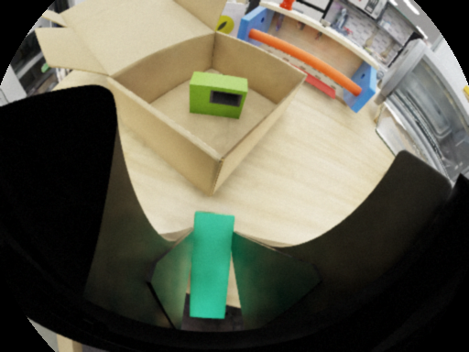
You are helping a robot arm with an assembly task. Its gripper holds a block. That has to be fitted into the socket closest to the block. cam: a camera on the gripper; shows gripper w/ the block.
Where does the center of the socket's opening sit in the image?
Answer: [225, 98]
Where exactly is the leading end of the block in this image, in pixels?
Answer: [214, 213]
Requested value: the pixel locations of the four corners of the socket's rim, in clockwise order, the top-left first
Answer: [213, 91], [240, 95], [237, 105], [211, 102]
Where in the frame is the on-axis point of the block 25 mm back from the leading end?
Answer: [211, 245]
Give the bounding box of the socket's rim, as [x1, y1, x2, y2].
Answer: [211, 91, 240, 105]
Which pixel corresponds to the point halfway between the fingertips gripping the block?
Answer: [211, 234]
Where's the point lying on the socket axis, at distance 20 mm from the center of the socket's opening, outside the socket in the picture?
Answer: [224, 110]
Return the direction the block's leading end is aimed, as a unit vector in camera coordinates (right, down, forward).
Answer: [0.10, -0.99, 0.13]
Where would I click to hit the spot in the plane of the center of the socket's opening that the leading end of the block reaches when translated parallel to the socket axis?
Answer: [225, 98]
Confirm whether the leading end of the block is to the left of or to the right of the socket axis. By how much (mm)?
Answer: 0.3 mm left
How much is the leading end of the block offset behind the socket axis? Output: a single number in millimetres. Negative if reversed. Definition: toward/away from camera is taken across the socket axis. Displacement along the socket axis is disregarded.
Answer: -0.2
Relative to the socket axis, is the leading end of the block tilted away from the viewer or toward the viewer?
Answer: toward
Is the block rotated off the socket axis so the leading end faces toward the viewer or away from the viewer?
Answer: toward
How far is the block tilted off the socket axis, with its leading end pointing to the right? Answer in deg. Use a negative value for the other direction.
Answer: 1
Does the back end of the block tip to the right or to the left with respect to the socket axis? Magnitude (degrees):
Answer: 1° left
